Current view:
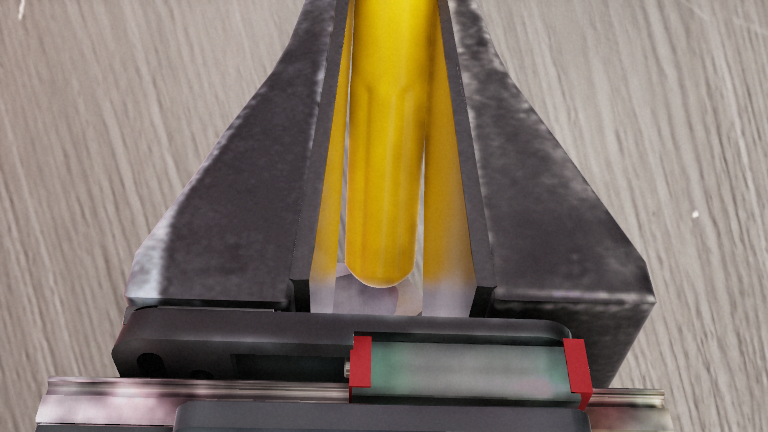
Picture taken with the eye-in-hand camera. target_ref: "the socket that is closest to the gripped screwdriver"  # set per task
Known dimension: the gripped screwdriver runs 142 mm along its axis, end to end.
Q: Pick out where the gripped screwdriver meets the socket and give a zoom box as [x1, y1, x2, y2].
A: [170, 0, 590, 420]
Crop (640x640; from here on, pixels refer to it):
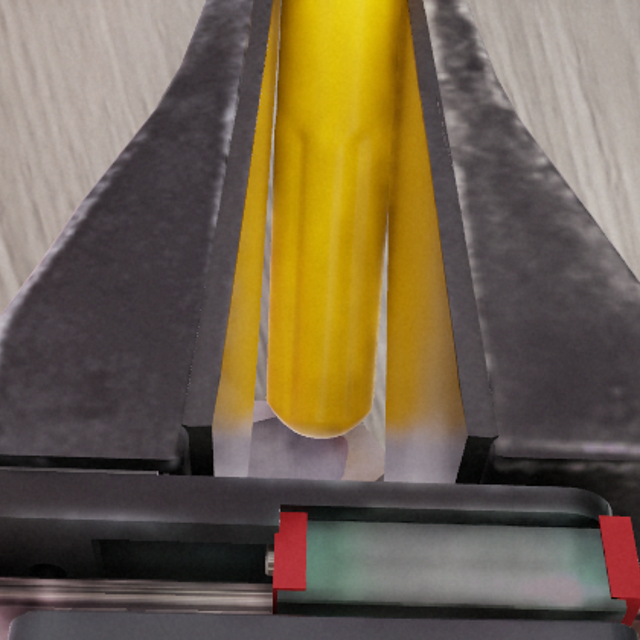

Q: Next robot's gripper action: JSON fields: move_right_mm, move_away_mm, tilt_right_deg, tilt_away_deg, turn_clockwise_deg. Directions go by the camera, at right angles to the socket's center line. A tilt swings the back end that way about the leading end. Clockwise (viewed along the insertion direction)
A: {"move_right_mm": -6.4, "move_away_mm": -2.7, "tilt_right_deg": -4, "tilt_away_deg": -4, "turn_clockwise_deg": 0}

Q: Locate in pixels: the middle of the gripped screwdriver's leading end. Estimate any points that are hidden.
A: x=319, y=430

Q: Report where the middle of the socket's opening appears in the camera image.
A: x=277, y=457

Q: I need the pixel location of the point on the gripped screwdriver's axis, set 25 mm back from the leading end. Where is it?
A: x=327, y=279

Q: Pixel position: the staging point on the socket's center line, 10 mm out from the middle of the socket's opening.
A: x=275, y=401

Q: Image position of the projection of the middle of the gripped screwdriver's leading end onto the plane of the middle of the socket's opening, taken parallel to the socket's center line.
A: x=319, y=445

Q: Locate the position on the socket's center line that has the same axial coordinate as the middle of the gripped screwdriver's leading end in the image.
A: x=277, y=442

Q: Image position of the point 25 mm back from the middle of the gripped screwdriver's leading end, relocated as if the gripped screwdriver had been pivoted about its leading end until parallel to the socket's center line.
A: x=315, y=284
